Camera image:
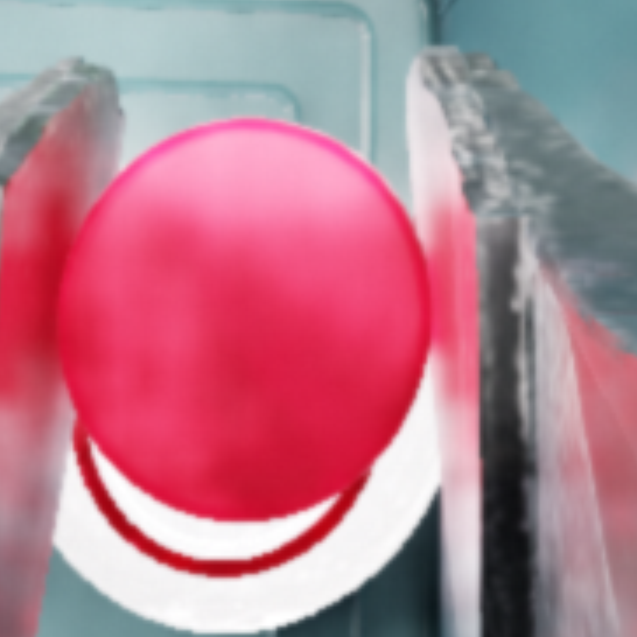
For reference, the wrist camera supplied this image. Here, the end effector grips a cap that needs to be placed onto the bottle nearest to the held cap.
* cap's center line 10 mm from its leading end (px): [246, 310]
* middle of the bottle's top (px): [226, 404]
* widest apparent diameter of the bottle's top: 306 px
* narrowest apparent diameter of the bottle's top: 273 px
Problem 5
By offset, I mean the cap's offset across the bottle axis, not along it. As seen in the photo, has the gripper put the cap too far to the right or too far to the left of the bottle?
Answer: It has put it too far to the right.
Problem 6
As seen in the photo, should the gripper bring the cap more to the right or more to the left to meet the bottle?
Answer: It should bring it more to the left.
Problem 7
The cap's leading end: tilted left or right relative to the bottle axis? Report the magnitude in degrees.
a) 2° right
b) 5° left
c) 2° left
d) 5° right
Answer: d
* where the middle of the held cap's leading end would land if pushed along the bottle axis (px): [257, 301]
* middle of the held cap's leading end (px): [257, 301]
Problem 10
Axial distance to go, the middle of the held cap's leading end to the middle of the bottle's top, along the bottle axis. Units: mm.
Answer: Unclear when looking along the axis: about 0 to 10 mm. A side view would settle it.
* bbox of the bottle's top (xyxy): [90, 258, 362, 561]
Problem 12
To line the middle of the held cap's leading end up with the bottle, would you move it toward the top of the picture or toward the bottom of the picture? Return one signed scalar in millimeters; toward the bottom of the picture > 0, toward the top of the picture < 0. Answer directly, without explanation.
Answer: 9
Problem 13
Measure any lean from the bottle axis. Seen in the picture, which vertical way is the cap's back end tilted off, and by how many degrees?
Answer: Down, 4°
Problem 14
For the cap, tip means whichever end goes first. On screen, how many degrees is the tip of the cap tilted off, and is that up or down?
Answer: 4°, up
